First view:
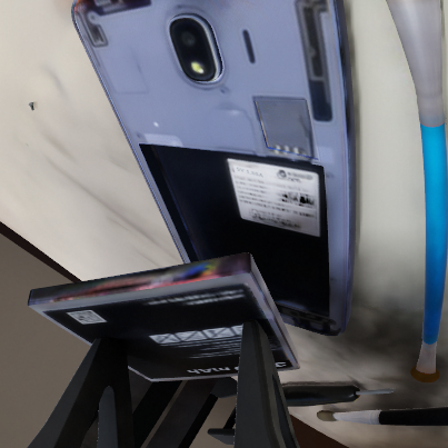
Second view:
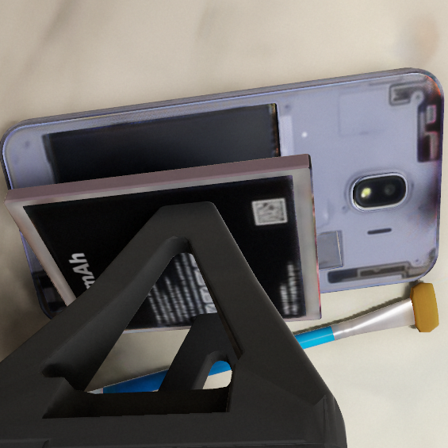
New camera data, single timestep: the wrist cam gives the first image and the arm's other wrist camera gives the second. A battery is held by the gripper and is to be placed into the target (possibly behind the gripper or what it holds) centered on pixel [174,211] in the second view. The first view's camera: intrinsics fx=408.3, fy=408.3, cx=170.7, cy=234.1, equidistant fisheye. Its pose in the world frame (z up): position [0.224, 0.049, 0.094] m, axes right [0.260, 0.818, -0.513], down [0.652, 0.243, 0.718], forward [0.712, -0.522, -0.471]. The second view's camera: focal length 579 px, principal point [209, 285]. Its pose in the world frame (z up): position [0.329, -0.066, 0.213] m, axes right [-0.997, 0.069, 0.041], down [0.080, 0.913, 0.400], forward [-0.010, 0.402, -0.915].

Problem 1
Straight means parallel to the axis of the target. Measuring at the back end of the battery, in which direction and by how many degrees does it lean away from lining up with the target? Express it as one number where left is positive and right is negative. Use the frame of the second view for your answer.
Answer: +3.2°
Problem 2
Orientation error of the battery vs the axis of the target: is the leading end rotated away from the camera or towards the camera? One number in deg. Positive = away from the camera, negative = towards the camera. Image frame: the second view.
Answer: -27.5
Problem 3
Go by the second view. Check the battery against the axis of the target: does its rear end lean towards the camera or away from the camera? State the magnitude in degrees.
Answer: 27.5° away
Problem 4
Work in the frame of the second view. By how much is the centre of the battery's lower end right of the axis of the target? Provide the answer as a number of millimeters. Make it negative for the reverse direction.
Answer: 1.9
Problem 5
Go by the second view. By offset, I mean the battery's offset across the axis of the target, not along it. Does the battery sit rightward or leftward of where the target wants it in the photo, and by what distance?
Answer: Rightward, 1.9 mm
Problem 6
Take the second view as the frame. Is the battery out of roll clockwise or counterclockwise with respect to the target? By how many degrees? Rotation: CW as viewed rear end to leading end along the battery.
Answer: 3.5° counterclockwise
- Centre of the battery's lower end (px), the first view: [185, 331]
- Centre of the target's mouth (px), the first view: [243, 237]
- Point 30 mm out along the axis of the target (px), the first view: [205, 302]
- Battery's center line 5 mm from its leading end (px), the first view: [184, 346]
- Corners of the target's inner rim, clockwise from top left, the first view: [137, 142], [324, 165], [329, 317], [196, 277]
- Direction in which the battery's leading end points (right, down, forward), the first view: [0.06, -0.82, 0.57]
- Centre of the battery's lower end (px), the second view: [179, 254]
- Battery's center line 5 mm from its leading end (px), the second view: [177, 267]
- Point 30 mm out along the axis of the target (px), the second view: [173, 239]
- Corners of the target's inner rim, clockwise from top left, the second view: [43, 133], [277, 101], [291, 281], [84, 308]
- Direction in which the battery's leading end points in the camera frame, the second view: [0.04, -0.77, 0.63]
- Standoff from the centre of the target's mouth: 43.1 mm
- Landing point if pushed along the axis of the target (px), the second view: [180, 212]
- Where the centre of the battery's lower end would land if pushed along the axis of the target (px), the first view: [243, 234]
